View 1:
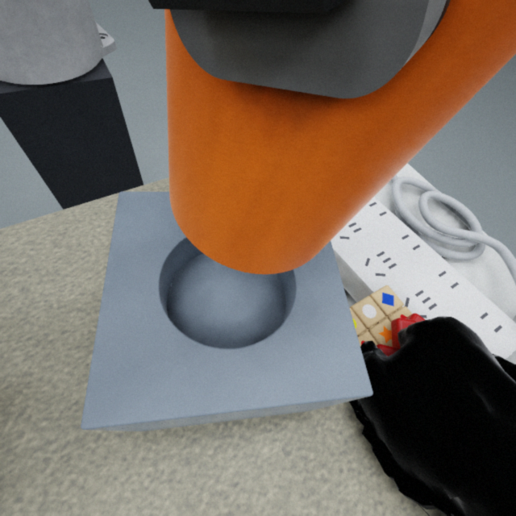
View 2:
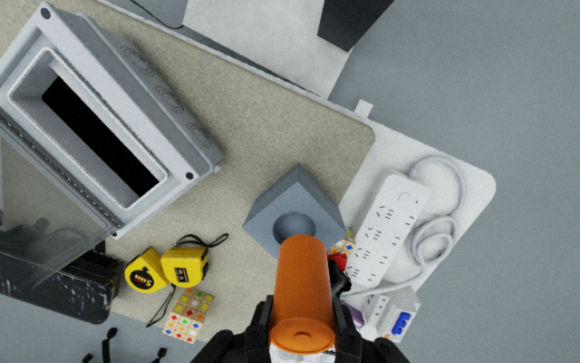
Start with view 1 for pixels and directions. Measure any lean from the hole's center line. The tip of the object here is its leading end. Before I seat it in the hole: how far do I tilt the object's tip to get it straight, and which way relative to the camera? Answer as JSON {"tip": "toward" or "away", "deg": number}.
{"tip": "toward", "deg": 5}

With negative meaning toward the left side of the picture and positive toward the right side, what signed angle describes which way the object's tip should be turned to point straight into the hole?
+8°

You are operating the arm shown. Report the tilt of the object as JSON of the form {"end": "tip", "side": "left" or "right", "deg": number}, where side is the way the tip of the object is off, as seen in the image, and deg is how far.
{"end": "tip", "side": "left", "deg": 8}

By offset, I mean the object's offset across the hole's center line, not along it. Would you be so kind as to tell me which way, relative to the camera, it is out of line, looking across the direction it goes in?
Away from the camera

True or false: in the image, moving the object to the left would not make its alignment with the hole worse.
True

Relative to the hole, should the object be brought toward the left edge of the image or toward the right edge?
It should be brought toward the left edge.
